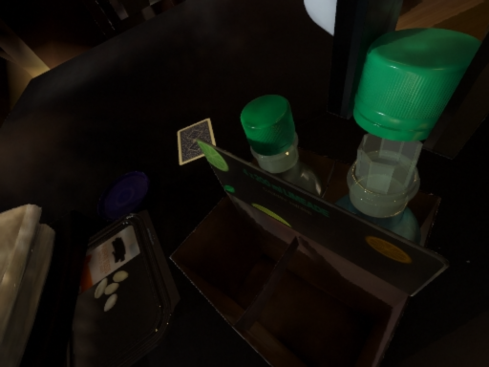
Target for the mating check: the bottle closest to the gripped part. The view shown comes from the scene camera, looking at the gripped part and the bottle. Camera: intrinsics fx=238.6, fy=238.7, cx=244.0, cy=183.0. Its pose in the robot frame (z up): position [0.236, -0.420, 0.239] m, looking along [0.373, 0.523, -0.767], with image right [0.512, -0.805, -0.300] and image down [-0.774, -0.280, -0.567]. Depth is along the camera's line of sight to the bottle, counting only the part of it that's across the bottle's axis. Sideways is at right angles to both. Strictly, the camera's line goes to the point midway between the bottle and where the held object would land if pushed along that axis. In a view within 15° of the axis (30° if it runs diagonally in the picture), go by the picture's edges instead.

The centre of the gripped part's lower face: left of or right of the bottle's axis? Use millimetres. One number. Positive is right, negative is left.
0.0
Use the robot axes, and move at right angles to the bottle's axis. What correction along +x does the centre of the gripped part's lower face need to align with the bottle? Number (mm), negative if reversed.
1.9
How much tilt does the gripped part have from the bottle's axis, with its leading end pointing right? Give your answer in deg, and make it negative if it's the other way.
-7
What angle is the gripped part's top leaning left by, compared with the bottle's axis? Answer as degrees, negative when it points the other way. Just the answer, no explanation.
-7
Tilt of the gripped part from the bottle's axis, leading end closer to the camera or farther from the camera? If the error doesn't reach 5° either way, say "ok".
closer
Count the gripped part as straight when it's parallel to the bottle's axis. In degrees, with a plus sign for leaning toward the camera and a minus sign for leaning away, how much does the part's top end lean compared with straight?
-8°
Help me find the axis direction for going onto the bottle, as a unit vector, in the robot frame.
[0.00, 0.00, -1.00]
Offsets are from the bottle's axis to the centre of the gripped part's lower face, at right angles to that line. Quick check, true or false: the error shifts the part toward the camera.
True
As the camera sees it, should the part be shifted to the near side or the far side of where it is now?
the far side
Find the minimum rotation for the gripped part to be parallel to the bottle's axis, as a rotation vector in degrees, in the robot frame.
[-6, -8, 0]
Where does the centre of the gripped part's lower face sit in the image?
x=396, y=115
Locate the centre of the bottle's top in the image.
x=389, y=147
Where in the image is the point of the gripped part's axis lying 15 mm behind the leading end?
x=416, y=64
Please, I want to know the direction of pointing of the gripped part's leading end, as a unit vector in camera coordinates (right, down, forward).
[0.14, 0.64, 0.76]
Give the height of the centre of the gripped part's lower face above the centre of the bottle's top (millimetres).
16.1 mm
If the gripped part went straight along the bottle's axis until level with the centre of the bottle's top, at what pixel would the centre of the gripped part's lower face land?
x=388, y=150
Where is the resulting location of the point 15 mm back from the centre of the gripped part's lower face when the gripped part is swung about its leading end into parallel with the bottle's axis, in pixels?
x=407, y=68
